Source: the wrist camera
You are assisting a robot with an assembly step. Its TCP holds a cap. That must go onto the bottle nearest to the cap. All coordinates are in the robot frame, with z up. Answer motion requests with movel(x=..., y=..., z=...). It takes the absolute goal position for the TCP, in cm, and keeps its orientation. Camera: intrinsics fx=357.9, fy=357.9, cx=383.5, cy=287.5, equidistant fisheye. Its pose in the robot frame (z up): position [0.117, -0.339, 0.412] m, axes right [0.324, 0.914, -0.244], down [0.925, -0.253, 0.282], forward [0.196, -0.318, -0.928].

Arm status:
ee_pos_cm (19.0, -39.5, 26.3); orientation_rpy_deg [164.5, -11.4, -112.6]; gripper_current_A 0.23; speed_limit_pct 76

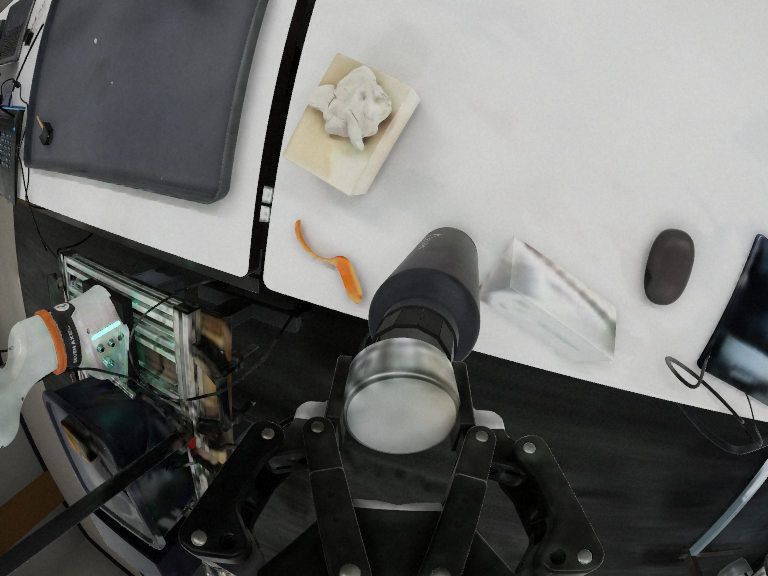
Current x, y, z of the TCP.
(19.0, -39.5, 26.3)
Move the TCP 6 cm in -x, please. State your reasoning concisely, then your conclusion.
Now at (19.0, -39.5, 26.3)
Move by (-6.0, 0.0, 0.0)
x: 19.0 - 6.0 = 13.0
y: -39.5 + 0.0 = -39.5
z: 26.3 + 0.0 = 26.3
So: movel(x=13.0, y=-39.5, z=26.3)
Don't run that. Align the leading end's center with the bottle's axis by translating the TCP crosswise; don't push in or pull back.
movel(x=18.8, y=-39.4, z=26.3)
